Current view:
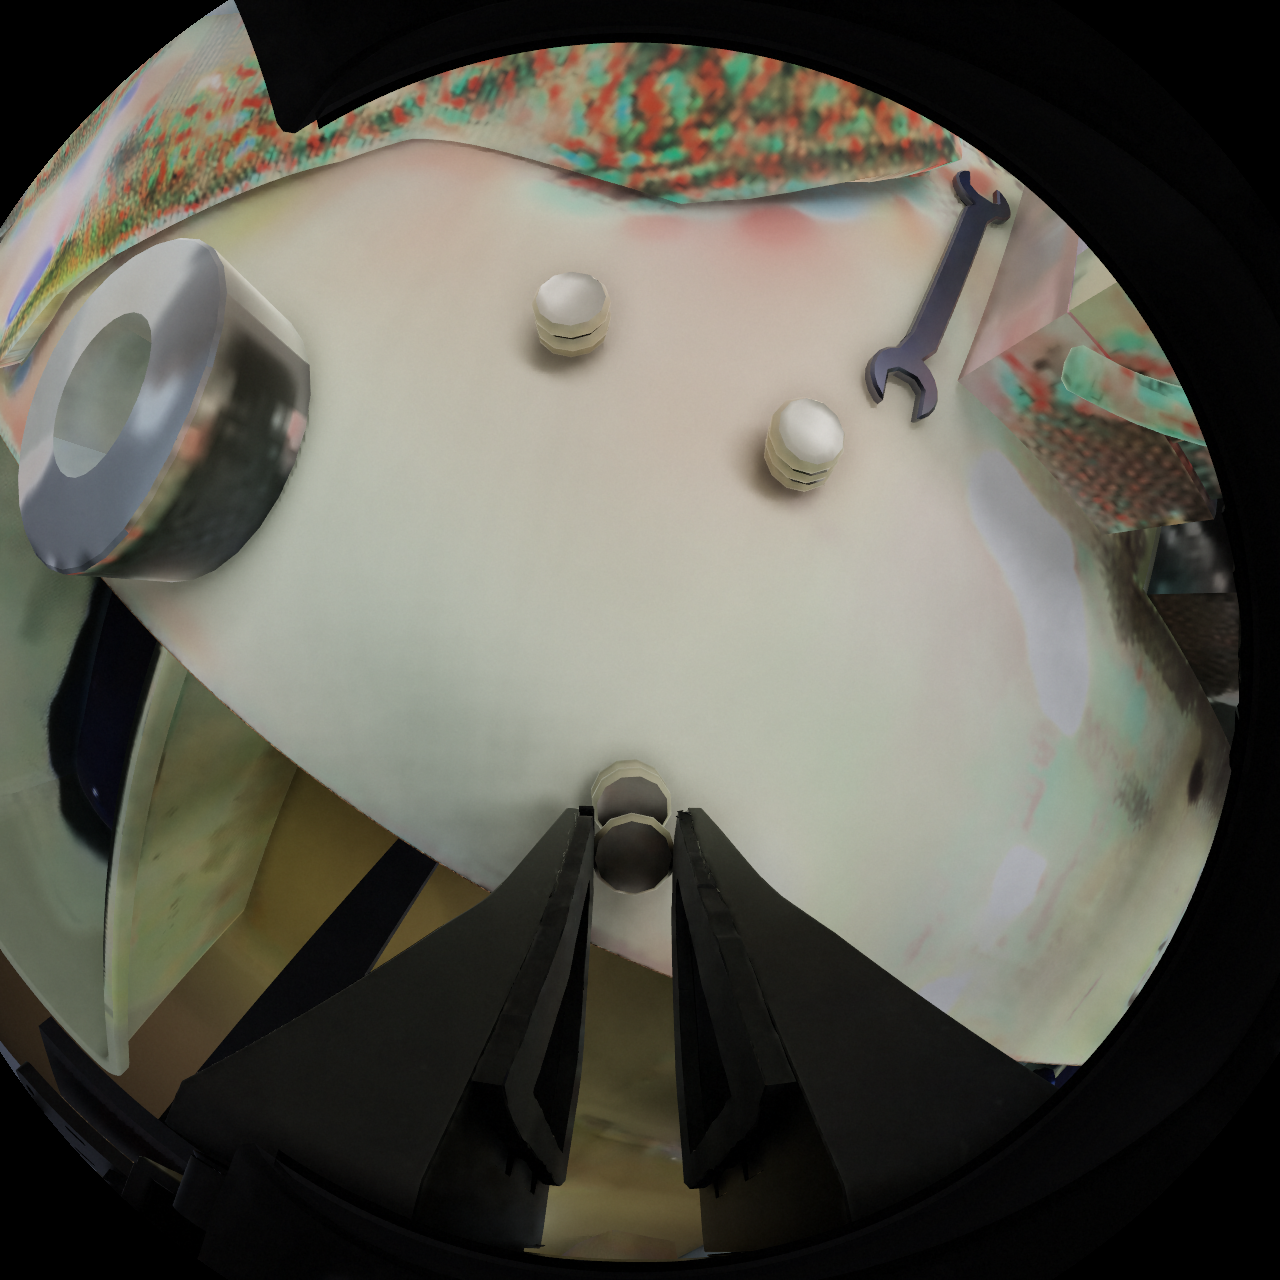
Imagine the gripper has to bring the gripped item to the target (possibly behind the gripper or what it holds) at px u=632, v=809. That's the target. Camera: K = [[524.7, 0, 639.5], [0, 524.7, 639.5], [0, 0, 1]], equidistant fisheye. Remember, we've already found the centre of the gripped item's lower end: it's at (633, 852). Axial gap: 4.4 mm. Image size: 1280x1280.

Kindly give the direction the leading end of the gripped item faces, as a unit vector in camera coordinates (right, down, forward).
[-0.02, 0.16, 0.99]
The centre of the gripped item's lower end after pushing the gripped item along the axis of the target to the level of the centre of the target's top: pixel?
(631, 843)
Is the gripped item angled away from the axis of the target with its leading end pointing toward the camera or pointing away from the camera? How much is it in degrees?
11.8 deg away
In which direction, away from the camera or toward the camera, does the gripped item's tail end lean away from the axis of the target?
Toward
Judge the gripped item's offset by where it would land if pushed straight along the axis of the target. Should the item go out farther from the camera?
No
